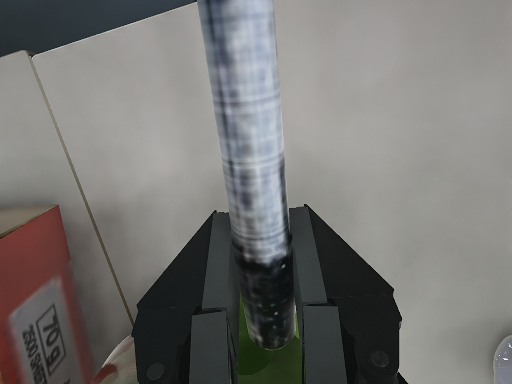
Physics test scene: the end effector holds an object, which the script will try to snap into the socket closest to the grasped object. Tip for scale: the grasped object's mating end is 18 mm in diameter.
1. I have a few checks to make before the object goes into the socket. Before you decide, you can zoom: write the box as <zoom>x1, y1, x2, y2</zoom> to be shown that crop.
<zoom>160, 104, 440, 384</zoom>
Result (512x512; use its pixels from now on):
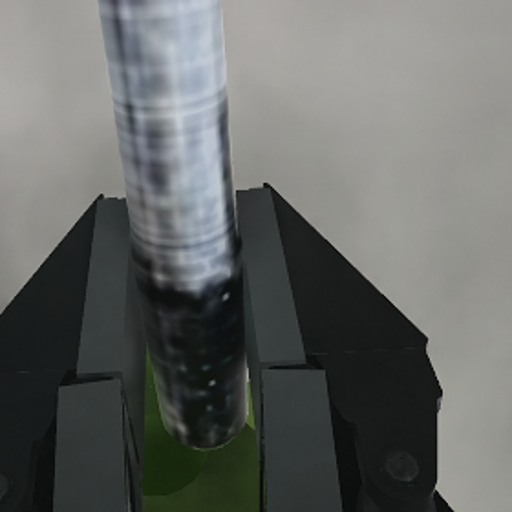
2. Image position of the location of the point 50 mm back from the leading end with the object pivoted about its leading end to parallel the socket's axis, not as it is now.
[179, 205]
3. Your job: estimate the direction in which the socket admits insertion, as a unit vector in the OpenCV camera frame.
[0.11, 0.88, 0.46]
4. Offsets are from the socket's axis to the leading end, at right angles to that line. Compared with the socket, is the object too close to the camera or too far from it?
Too far
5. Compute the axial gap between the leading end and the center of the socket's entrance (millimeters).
3.0 mm
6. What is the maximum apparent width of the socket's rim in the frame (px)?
98 px
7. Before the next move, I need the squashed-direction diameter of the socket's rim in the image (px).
81 px
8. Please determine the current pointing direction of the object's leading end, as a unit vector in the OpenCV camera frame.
[0.10, 0.89, 0.44]
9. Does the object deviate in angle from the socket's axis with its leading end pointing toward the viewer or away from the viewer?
Toward
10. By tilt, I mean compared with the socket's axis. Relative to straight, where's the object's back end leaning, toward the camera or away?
It's leaning away from the camera.
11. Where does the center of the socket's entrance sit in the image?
[159, 452]
